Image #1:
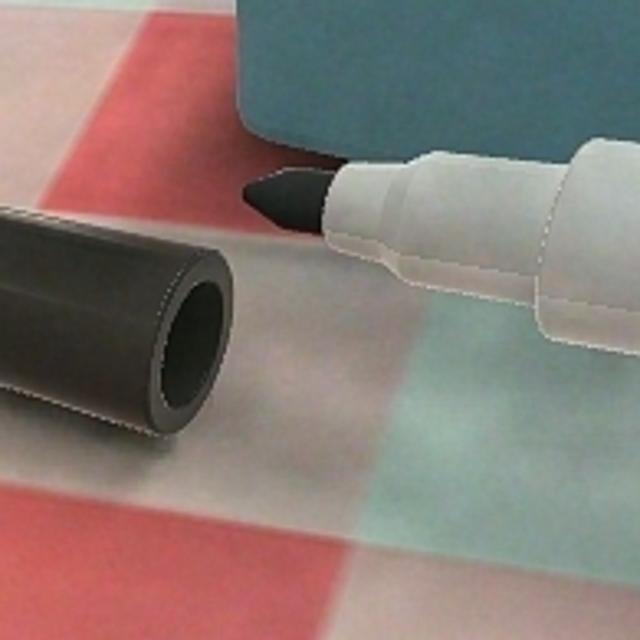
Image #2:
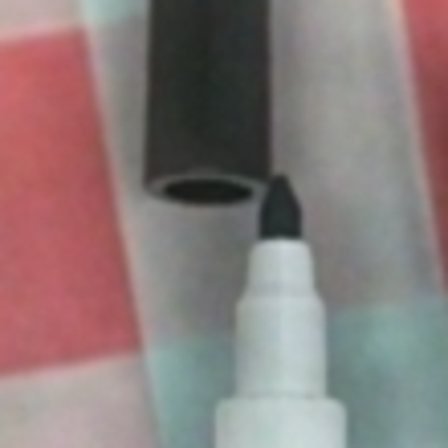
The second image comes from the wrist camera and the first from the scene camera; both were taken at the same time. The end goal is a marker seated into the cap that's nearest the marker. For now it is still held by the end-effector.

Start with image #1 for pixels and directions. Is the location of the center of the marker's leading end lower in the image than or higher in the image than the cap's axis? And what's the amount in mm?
higher, 13.1 mm
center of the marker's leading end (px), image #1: [244, 191]
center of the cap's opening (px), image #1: [192, 345]
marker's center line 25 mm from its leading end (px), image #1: [550, 236]
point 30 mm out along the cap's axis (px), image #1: [549, 440]
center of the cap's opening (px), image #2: [208, 191]
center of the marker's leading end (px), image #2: [280, 175]
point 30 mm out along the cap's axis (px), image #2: [205, 439]
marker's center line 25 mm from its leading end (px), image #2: [280, 393]
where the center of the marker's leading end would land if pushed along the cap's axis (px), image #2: [280, 169]
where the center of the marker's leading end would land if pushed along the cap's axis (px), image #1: [237, 190]
